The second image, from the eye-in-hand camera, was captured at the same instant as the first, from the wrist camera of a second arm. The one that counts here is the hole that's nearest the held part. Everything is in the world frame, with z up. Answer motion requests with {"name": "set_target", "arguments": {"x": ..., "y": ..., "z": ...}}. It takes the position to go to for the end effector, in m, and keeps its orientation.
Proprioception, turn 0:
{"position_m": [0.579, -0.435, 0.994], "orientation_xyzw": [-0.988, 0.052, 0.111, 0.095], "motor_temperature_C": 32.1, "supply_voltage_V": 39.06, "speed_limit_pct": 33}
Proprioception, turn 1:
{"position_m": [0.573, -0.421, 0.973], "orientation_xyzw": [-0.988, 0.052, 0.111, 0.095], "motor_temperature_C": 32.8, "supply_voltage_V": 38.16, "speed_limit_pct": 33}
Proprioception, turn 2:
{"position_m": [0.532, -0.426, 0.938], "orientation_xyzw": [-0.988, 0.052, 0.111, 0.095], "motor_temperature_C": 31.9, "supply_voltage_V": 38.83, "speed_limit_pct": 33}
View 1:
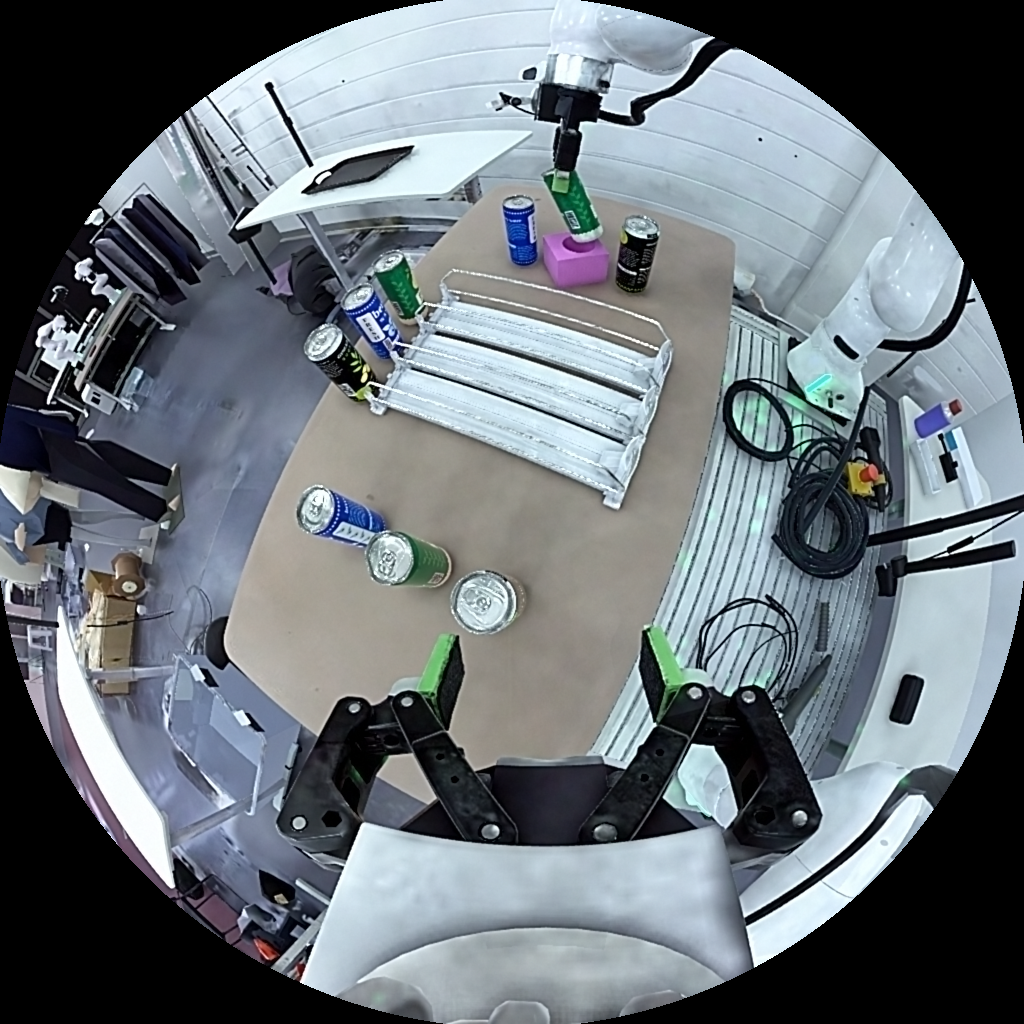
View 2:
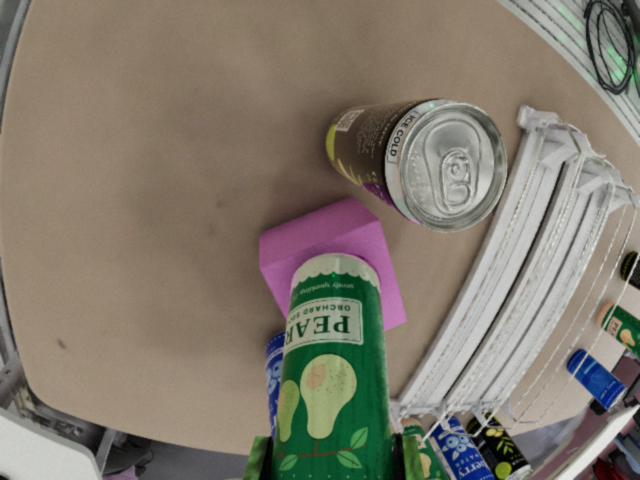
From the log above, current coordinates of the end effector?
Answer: [0.532, -0.426, 0.938]
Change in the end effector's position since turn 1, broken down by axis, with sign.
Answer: [-0.041, -0.005, -0.035]
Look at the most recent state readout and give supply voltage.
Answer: 38.83 V
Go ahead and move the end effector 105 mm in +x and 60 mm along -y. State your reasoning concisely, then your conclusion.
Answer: Now at [0.532, -0.426, 0.938]
Move by [0.105, -0.060, 0.000]
x: 0.532 + 0.105 = 0.637
y: -0.426 - 0.060 = -0.486
z: 0.938 + 0.000 = 0.938
=> {"name": "set_target", "arguments": {"x": 0.637, "y": -0.486, "z": 0.938}}
